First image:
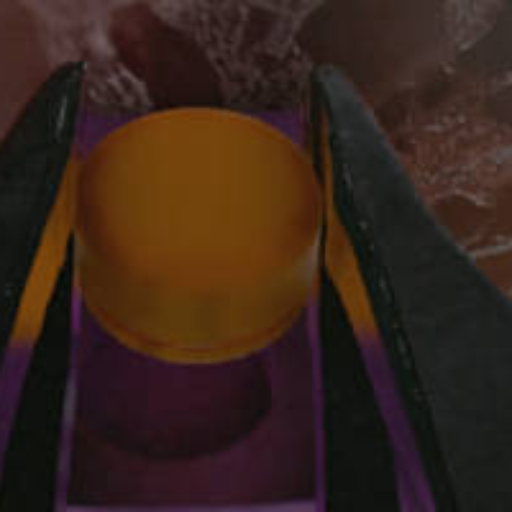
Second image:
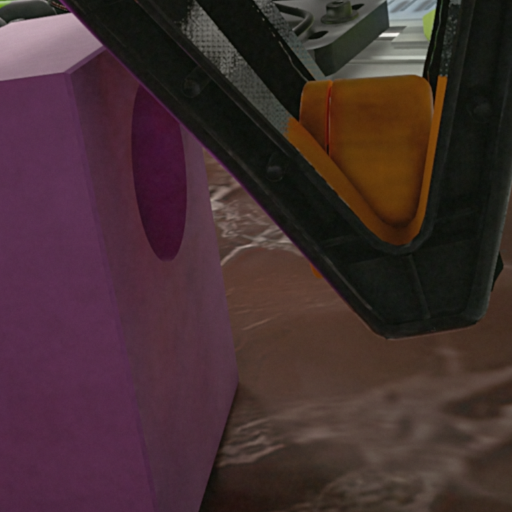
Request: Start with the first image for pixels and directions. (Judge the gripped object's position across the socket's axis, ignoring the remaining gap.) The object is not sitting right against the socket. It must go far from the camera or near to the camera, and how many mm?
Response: Near to the camera, by 3 mm.

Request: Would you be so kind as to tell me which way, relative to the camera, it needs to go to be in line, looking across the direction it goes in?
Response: Toward the camera

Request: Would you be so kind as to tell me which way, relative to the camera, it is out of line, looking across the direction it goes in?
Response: Away from the camera

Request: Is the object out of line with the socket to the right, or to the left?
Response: right
